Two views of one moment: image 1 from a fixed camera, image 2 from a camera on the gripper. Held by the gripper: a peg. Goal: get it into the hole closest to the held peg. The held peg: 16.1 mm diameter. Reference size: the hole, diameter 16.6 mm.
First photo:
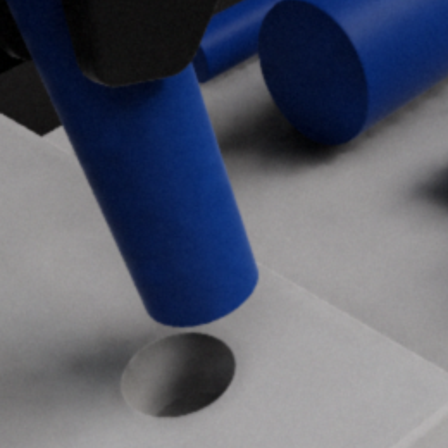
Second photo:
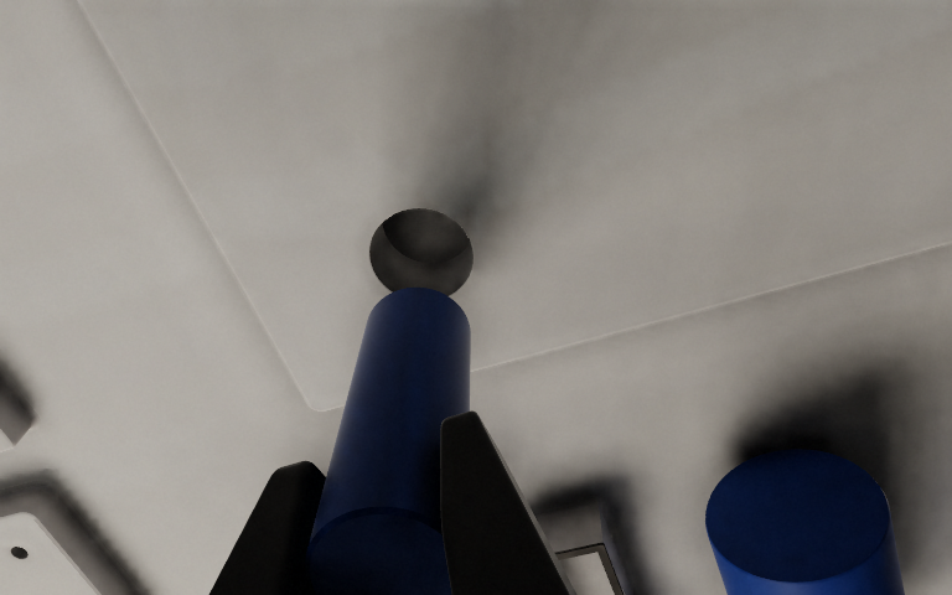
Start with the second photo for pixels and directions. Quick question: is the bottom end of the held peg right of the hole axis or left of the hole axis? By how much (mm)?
Right, 1.9 mm
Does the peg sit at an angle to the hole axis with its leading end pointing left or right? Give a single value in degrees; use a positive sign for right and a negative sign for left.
-1
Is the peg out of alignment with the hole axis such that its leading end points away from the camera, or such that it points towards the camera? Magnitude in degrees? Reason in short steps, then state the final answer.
If it were straight, the peg would be seen about 33° from end-on
It's seen about 29° from end-on
Its rear end leans 33 - 29 = 4° towards the camera, so its leading end points away from the camera
Final answer: Away, 4°
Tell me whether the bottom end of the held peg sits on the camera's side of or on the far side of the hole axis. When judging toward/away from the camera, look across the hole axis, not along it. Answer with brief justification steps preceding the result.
The second photo: leading end at (418, 333), hole at (421, 256)
The first photo: leading end at (201, 289), hole at (177, 372)
Let g be the gap along the axis, d the offset away from the second photo's camera, and s the offset to the right in the second photo
s ≈ 1.9 mm
In the second photo it looks 11.6 mm out along the axis: 0.47 g + 0.88 d - 0.01 s = 11.6
In the first photo it looks 9.7 mm out along the axis: 0.73 g - 0.11 d + 0.68 s = 9.7
Solving: g = 12.5 mm, d = 6.5 mm
Final answer: Far side
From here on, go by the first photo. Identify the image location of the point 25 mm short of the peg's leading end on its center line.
(139, 128)
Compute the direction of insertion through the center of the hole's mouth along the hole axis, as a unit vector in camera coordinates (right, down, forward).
[0.27, 0.74, 0.62]
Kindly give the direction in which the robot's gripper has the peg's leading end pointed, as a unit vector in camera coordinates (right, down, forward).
[0.35, 0.73, 0.59]
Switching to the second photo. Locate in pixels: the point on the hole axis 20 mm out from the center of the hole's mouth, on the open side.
(407, 321)
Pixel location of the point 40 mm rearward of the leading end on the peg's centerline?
(394, 508)
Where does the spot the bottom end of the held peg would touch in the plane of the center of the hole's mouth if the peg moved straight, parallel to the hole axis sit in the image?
(426, 292)
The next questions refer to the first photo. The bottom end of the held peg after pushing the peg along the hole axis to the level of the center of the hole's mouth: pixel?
(219, 353)
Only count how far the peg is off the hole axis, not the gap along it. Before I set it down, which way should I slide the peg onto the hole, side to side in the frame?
Left
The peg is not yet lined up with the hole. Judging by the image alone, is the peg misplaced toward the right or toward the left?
Toward the right
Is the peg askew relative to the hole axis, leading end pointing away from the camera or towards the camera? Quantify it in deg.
Towards, 2°
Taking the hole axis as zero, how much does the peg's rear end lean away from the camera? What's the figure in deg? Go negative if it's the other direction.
2
